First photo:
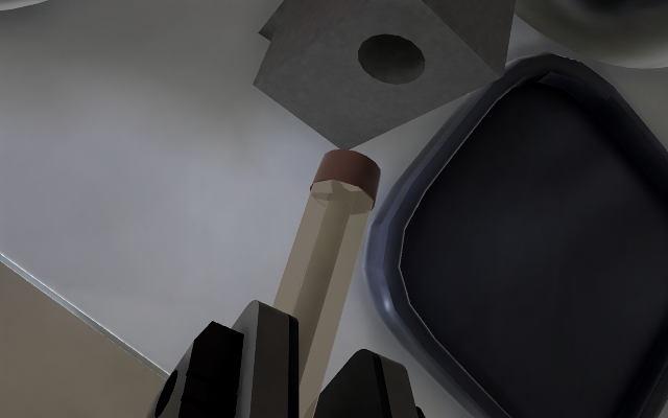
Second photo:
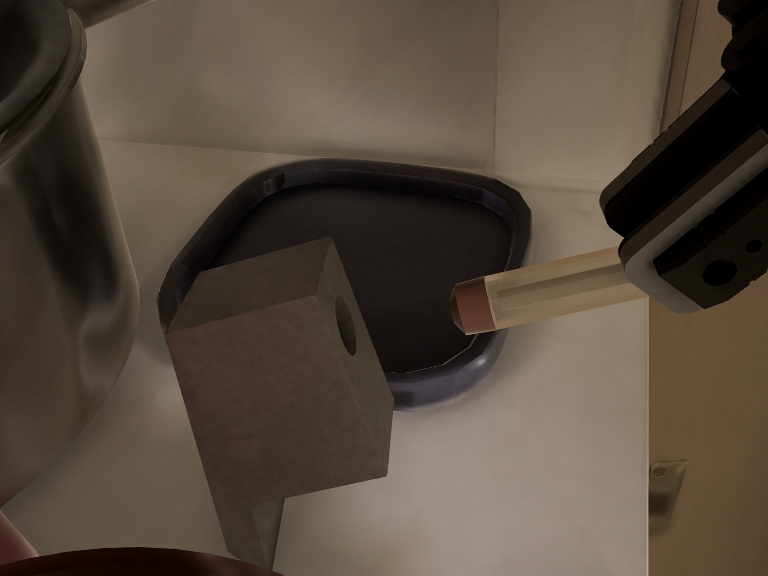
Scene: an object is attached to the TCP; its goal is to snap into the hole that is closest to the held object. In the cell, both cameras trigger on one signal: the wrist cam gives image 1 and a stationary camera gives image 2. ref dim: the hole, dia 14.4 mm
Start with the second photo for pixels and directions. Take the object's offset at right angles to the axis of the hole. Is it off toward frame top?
No
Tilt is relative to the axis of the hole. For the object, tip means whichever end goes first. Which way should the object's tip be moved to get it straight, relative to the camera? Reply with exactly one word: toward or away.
away
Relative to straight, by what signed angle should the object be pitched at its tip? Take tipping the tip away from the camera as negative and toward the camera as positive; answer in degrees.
-2°
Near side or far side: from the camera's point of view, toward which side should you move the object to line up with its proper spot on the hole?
Near side
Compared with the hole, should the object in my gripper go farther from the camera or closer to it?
It should go closer to the camera.
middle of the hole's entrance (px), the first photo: (391, 60)
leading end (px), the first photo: (353, 159)
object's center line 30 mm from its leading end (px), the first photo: (310, 299)
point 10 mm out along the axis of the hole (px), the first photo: (381, 95)
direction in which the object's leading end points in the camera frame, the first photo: [0.26, -0.85, 0.46]
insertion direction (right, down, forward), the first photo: [0.25, -0.84, 0.49]
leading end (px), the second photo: (452, 311)
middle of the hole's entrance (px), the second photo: (346, 325)
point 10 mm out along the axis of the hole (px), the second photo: (386, 315)
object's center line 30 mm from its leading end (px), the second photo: (582, 282)
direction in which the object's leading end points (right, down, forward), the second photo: [-0.96, 0.22, 0.17]
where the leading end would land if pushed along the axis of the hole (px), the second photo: (350, 336)
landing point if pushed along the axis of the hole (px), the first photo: (380, 66)
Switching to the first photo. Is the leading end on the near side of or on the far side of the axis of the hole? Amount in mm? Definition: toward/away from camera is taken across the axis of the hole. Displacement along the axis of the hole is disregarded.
far side, 2.7 mm
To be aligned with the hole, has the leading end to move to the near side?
yes
